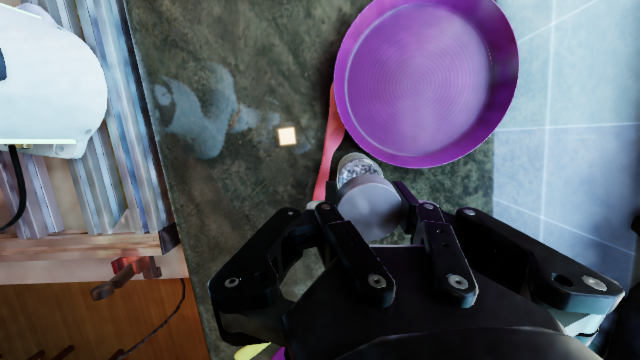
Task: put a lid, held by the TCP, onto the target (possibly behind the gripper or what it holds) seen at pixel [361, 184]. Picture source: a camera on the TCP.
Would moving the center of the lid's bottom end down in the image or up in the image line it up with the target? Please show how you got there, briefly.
Leading end at [365, 202], target at [361, 184]
Gap along the axis ≈ 38.3 mm
Pushed straight on, it lands at [360, 190]
Its miss has a component of 6.2 px down in the image
Scale that way ≈ 1.14 px/mm
Offset = 6.2 / 1.14 = 5.4 mm
So: up
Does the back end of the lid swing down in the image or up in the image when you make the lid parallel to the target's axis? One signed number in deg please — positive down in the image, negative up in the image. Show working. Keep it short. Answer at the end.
Leading end at [365, 202]
10 mm back along its center line: [368, 210]
If it were straight, that would be at [367, 207]
The difference has a component of 3.3 px down in the image
At about 1.48 px/mm, that's 3.3 / 1.48 = 2.2 mm
Its back end leans asin(2.2 / 10) = 13° that way, so its leading end points up in the image
So: -13
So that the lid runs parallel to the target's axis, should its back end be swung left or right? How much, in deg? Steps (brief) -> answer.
Leading end at [365, 202]
10 mm back along its center line: [368, 210]
If it were straight, that would be at [367, 207]
The difference has a component of 1.2 px right
At about 1.56 px/mm, that's 1.2 / 1.56 = 0.8 mm
Its back end leans asin(0.8 / 10) = 5° that way, so its leading end points left
So: left, 5 deg
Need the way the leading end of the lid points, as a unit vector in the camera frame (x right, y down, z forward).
[0.01, -0.40, 0.92]
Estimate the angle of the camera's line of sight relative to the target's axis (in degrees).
13 deg
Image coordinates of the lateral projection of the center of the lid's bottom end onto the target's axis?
[366, 195]
